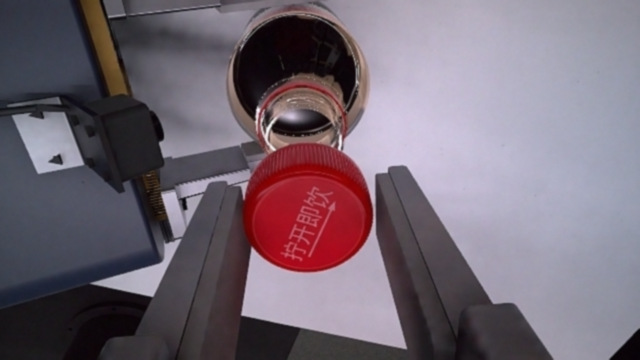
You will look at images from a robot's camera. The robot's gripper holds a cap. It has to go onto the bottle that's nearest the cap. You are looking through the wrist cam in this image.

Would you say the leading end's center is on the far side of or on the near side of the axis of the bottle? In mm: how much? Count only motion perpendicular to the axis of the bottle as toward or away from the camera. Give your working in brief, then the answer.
Leading end at [307, 196], bottle at [303, 142]
Gap along the axis ≈ 32.3 mm
Pushed straight on, it lands at [302, 144]
Its miss has a component of 1.5 px to the far side
Scale that way ≈ 2.93 px/mm
Offset = 1.5 / 2.93 = 0.5 mm
Answer: 0.5 mm to the far side

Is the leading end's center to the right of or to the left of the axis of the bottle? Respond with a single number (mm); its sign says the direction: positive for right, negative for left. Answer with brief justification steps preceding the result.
Leading end at [307, 196], bottle at [303, 142]
Gap along the axis ≈ 32.3 mm
Pushed straight on, it lands at [302, 144]
Its miss has a component of 0.7 px left
Scale that way ≈ 3.19 px/mm
Offset = 0.7 / 3.19 = 0.2 mm
Answer: -0.2

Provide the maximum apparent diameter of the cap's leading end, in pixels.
120

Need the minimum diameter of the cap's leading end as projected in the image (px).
103

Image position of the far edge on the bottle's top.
[306, 177]

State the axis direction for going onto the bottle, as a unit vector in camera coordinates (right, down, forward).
[-0.07, -0.48, 0.88]

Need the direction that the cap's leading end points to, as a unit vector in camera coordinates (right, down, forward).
[-0.05, -0.48, 0.87]

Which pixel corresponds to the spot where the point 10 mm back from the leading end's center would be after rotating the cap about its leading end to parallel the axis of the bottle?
[309, 219]

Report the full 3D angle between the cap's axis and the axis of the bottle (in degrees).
1
